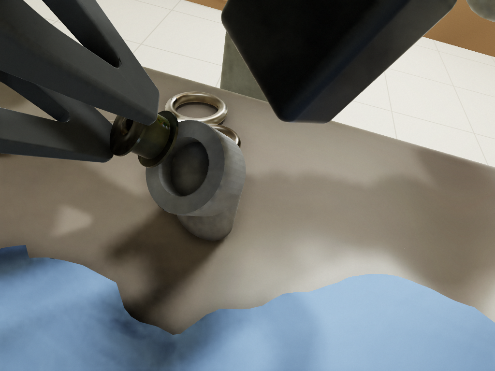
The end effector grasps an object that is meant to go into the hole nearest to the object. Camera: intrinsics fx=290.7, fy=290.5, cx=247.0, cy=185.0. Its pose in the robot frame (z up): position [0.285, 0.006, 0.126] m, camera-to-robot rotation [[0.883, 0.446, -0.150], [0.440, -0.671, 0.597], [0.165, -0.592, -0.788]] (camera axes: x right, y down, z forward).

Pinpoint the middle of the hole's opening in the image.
(182, 166)

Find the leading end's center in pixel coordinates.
(158, 139)

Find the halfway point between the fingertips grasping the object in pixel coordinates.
(134, 129)

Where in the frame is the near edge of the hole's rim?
(206, 175)

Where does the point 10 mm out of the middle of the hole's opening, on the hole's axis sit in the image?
(164, 160)

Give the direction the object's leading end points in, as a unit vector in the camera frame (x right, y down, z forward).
[0.59, 0.28, 0.75]

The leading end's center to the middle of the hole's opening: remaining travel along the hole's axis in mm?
11.1 mm

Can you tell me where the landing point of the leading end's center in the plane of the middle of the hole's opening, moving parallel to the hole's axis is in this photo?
(178, 147)

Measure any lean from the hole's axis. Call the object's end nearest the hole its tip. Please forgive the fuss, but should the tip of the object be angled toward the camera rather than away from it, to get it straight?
No

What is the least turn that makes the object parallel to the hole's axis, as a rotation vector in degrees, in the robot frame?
[2, 12, 11]

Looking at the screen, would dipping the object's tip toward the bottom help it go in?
No

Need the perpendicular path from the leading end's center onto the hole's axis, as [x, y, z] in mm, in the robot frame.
[5.2, -5.1, -2.4]

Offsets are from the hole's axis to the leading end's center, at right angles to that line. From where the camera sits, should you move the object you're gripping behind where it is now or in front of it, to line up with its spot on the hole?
In front

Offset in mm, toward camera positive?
-4.7 mm

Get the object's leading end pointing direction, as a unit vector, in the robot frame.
[0.54, 0.52, -0.66]

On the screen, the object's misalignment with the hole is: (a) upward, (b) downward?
(a) upward

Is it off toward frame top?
Yes
